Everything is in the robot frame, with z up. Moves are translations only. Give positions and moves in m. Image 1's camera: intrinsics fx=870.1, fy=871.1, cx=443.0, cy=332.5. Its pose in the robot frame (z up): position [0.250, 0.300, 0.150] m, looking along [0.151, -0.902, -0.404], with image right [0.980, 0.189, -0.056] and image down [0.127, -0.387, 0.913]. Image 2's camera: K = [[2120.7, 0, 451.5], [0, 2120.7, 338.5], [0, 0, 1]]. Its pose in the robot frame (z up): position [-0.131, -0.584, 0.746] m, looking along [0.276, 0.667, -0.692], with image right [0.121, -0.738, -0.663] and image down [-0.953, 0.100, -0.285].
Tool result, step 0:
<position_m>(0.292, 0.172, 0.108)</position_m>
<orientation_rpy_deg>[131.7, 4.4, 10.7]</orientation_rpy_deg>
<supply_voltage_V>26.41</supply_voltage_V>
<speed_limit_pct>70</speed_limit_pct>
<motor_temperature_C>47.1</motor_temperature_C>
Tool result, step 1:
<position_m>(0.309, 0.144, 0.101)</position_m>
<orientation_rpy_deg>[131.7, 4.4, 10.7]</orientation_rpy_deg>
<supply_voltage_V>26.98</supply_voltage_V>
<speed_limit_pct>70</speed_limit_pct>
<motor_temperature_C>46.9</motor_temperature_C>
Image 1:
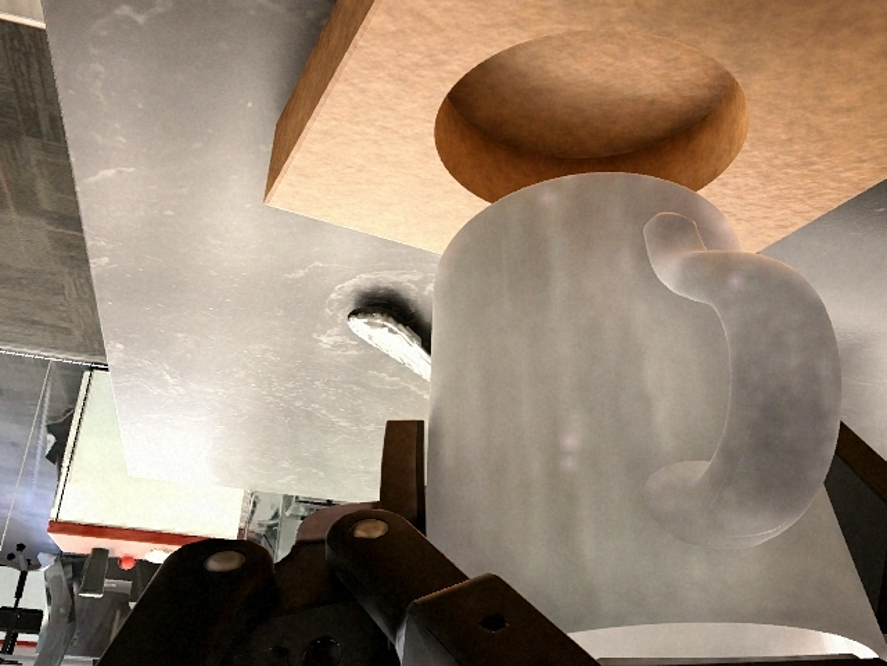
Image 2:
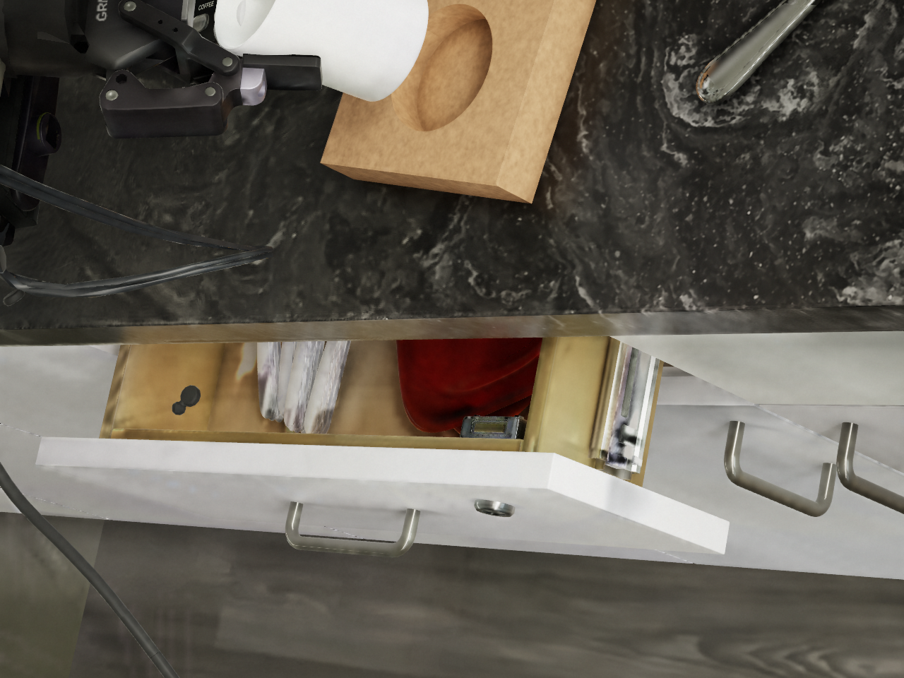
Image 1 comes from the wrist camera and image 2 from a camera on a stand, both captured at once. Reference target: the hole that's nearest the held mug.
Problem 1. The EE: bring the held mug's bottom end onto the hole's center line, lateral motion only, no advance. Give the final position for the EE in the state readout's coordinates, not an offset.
(0.310, 0.144, 0.101)
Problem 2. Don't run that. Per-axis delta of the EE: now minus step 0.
(0.017, -0.028, -0.007)
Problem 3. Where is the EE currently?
(0.309, 0.144, 0.101)
